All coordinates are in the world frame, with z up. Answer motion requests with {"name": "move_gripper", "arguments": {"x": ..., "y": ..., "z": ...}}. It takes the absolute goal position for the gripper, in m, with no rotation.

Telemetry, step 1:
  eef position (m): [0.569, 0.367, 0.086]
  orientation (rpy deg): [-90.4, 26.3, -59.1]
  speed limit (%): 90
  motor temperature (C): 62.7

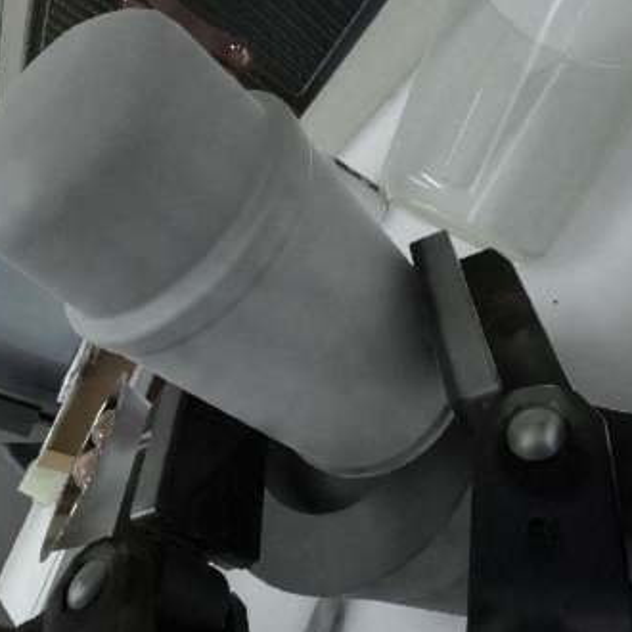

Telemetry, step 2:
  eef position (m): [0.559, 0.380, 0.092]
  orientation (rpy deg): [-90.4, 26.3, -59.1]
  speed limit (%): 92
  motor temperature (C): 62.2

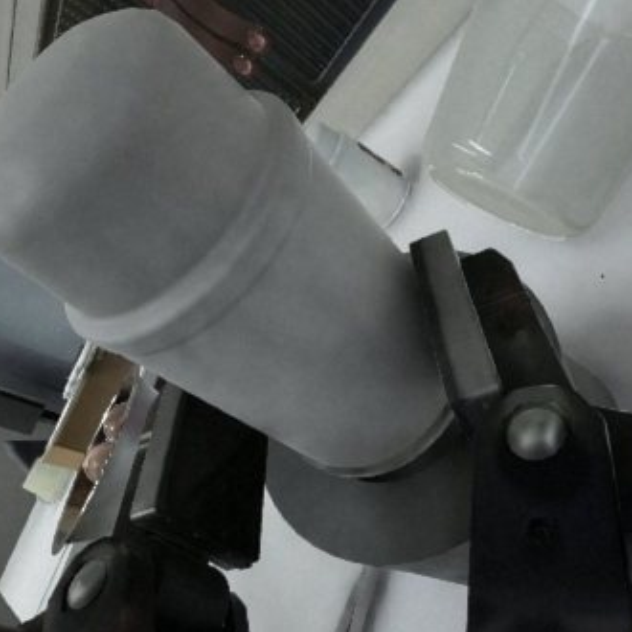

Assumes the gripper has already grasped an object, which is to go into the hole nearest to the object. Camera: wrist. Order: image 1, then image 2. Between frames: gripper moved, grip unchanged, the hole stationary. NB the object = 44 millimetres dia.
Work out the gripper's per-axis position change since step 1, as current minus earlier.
[-0.010, 0.013, 0.006]
